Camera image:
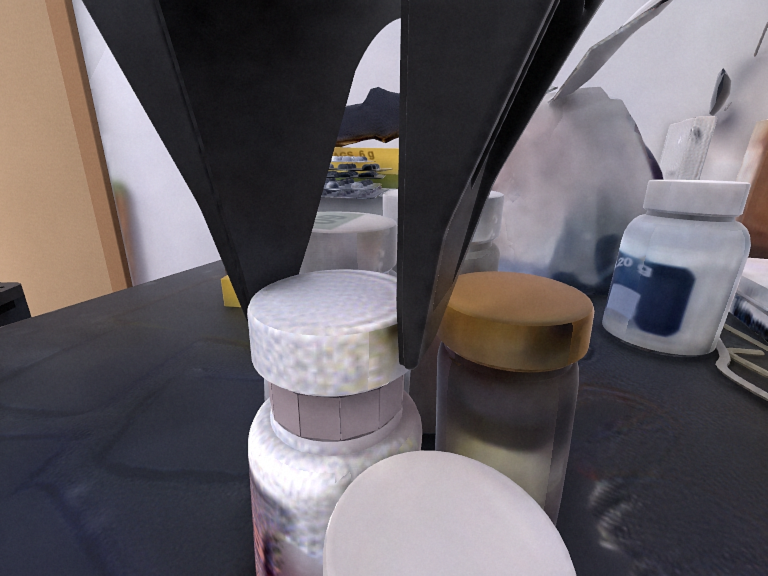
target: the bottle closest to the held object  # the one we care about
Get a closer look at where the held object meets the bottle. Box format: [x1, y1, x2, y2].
[200, 210, 450, 460]
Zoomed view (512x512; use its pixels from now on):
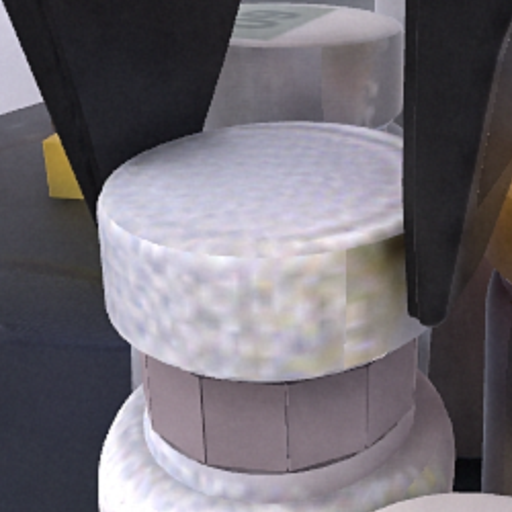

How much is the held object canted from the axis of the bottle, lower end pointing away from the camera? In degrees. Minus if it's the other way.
1

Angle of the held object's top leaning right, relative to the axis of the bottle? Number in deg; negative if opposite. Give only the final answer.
-1

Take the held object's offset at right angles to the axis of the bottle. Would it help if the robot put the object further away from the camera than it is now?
Yes

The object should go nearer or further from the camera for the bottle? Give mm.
Further, 2 mm.

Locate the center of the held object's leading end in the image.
(282, 288)

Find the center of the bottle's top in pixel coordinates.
(280, 301)

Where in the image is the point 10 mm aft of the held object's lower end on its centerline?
(279, 203)

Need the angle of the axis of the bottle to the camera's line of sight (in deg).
61 degrees

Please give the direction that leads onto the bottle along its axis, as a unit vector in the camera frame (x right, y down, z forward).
[-0.02, 0.95, 0.32]

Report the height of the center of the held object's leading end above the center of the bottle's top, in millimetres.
3 mm

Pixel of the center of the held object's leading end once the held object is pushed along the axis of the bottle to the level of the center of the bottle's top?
(282, 309)
